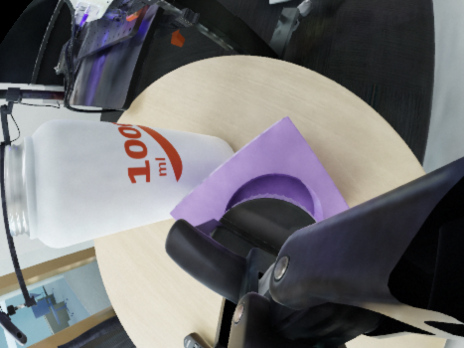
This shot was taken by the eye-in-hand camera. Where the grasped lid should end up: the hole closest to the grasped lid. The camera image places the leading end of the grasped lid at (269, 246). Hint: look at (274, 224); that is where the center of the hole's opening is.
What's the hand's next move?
Tilt the grasped lid's tail end 8° right and 10° farther from the camera, pivoting on its leading end. Move the grasped lid 8.7 mm right and 7.1 mm closer to the camera. Then push it straight in.
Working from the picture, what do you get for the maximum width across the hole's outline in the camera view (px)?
101 px
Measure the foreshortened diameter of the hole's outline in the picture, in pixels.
93 px
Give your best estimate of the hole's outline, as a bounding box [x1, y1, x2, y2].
[223, 173, 323, 268]
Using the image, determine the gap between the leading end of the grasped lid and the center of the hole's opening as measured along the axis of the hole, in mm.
13.6 mm
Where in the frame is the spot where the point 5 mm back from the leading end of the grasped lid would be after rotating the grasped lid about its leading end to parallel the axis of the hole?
(270, 250)
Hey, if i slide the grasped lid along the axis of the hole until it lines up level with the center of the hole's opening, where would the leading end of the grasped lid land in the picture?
(266, 238)
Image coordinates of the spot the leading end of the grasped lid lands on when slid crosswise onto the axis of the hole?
(278, 232)
